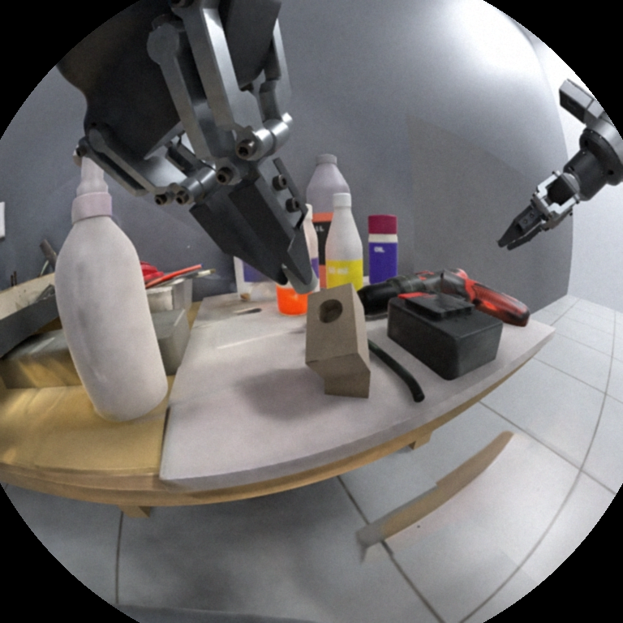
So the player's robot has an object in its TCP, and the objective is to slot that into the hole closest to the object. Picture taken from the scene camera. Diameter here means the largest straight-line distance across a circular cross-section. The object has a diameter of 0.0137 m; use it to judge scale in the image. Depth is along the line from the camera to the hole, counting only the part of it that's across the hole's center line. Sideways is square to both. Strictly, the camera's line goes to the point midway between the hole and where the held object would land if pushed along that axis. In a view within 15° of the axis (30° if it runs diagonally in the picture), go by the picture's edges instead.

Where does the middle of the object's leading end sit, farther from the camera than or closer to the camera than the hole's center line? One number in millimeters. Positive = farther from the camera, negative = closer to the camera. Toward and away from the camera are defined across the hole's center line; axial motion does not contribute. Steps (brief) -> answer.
Leading end at (306, 286), hole at (329, 310)
Gap along the axis ≈ 22.9 mm
Pushed straight in, it lands at (323, 309)
Its miss has a component of 4.8 px farther from the camera
Scale that way ≈ 1.26 px/mm
Offset = 4.8 / 1.26 = 3.8 mm
Answer: 3.8
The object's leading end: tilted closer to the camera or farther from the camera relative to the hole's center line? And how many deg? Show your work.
Leading end at (306, 286)
10 mm back along its center line: (299, 272)
If it were straight, that would be at (298, 274)
The difference has a component of 1.1 px farther from the camera
At about 1.21 px/mm, that's 1.1 / 1.21 = 0.9 mm
Its tail end leans asin(0.9 / 10) = 5° that way, so its leading end points closer to the camera
Answer: 5° closer
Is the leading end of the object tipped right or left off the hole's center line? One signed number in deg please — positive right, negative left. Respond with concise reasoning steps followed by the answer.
Leading end at (306, 286)
10 mm back along its center line: (299, 272)
If it were straight, that would be at (298, 274)
The difference has a component of 1.8 px right
At about 1.96 px/mm, that's 1.8 / 1.96 = 0.9 mm
Its tail end leans asin(0.9 / 10) = 5° that way, so its leading end points left
Answer: -5
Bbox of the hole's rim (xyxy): [316, 299, 342, 322]
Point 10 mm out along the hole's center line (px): (322, 301)
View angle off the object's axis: 54°
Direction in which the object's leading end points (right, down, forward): [0.37, 0.64, 0.67]
